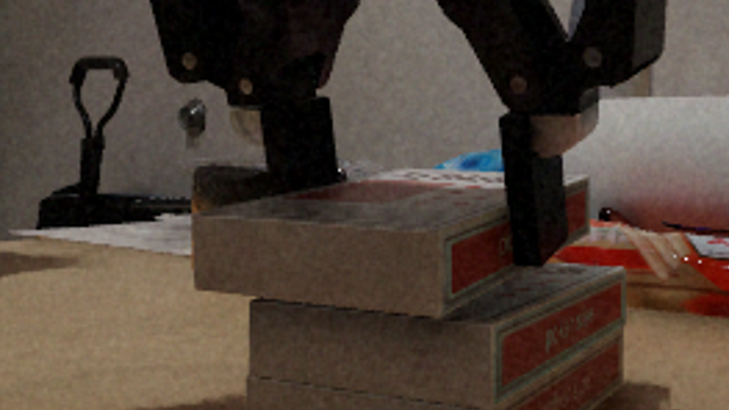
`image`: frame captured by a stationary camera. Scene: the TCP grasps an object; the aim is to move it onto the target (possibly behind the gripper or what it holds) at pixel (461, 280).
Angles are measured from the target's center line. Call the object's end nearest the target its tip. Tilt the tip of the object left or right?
Left
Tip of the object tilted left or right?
Right
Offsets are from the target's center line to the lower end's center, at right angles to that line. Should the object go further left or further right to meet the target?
right
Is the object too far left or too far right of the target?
left
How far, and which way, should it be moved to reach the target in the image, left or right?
11.6 mm right
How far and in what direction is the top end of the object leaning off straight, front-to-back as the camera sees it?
5° toward the camera
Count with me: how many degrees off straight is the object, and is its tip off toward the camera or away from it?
5 degrees, away from the camera.
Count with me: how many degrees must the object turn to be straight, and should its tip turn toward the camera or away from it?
5 degrees, toward the camera.
